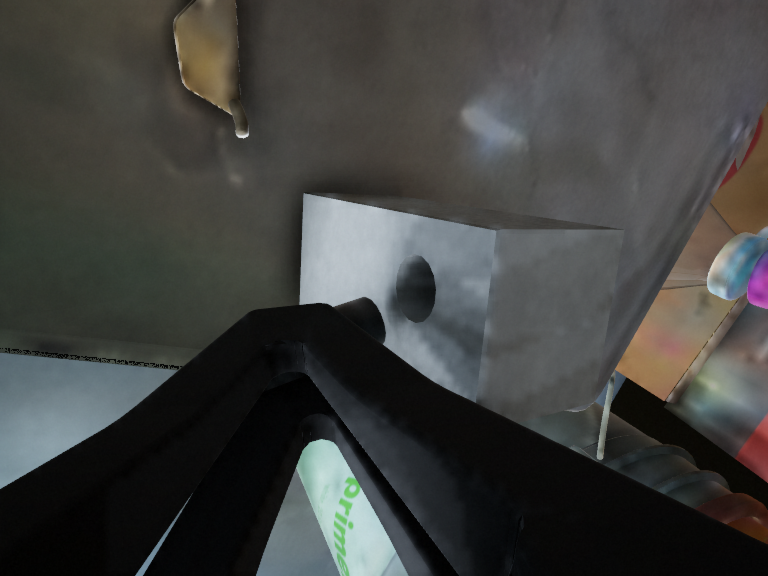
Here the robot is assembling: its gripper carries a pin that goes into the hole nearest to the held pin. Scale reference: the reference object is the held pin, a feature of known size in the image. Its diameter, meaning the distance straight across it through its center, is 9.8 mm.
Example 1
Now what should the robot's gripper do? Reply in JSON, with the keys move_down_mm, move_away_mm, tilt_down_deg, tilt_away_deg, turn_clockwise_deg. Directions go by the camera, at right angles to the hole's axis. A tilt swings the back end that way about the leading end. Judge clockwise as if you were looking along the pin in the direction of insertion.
{"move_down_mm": -5.3, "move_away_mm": -7.2, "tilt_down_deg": -13, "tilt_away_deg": -6, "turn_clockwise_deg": 0}
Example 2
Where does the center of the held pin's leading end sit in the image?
[373, 320]
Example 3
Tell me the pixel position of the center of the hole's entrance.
[414, 288]
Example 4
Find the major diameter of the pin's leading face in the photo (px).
53
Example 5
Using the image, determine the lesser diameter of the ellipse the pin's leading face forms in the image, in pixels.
21
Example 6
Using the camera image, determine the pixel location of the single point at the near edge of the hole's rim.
[435, 285]
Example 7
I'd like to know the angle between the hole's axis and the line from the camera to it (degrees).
55
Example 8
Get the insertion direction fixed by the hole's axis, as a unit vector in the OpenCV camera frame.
[0.85, -0.06, 0.52]
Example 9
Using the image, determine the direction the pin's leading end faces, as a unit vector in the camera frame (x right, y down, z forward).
[0.86, -0.28, 0.43]
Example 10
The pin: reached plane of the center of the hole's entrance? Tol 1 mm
no
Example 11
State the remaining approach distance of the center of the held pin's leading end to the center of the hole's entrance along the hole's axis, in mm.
4.9 mm
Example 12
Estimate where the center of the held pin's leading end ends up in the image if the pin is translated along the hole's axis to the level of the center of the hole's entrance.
[395, 318]
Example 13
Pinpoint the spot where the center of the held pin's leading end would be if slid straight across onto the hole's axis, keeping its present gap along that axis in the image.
[391, 290]
